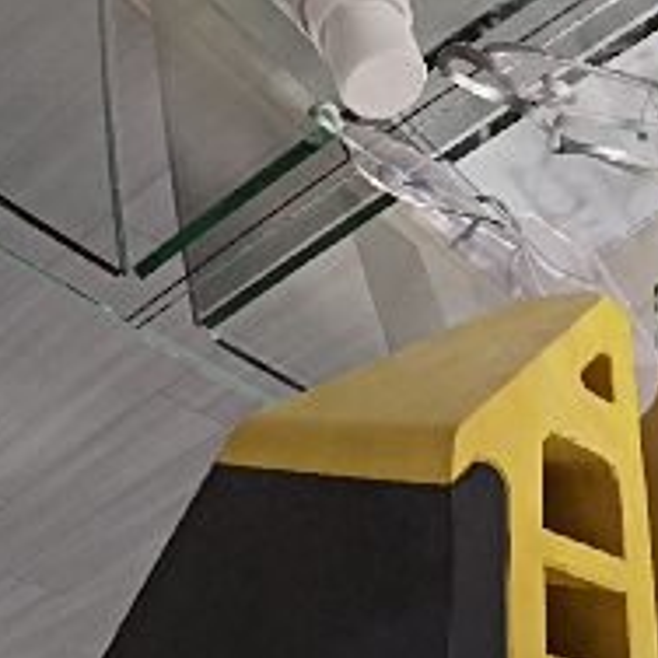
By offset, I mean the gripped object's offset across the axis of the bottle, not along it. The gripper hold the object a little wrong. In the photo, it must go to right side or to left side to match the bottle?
Left side

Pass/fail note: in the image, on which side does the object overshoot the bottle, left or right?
Right

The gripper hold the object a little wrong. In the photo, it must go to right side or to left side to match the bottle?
Left side

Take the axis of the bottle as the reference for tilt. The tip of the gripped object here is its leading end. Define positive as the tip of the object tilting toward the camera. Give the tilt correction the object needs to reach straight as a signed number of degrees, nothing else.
12

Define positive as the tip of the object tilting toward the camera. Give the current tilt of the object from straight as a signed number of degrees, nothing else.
-12

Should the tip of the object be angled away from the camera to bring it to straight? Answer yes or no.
no

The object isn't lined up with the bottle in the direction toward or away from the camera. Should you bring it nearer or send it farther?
Nearer

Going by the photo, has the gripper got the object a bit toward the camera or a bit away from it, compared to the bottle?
A bit away from the camera, 13 mm.
